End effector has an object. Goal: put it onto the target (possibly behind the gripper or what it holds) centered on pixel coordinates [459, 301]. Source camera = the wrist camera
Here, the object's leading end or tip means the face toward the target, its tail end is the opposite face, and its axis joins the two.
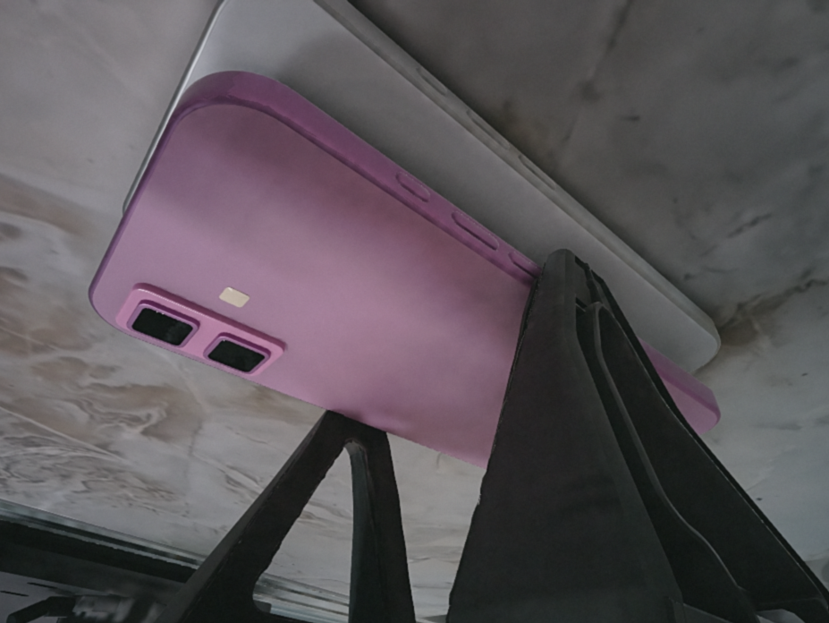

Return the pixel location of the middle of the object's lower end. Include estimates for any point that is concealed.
(446, 352)

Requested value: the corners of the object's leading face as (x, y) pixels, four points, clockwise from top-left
(214, 28), (730, 400), (530, 468), (88, 290)

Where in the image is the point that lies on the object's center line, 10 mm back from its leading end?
(446, 387)

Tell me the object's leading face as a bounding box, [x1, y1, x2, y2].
[88, 28, 730, 468]

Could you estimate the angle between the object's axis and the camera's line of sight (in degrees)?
56°

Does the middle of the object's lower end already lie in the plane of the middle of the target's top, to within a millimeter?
no

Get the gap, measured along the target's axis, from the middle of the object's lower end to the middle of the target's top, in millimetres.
11.1 mm

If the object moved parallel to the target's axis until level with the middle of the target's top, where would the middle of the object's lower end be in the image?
(446, 318)

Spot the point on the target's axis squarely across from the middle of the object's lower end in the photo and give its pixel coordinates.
(460, 336)

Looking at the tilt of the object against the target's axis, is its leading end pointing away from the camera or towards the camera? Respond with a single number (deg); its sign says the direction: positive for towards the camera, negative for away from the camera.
3

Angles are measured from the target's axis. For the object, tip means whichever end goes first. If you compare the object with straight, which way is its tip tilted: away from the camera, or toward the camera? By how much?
Toward the camera, 3 degrees

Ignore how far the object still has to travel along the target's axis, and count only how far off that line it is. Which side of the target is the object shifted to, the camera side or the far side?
The far side, 6.2 mm.

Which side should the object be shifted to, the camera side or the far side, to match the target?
The camera side, 6.2 mm.

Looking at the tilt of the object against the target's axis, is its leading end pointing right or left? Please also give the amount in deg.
right, 1°

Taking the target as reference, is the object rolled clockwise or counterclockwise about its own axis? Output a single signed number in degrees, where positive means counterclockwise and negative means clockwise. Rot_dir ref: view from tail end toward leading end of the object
0
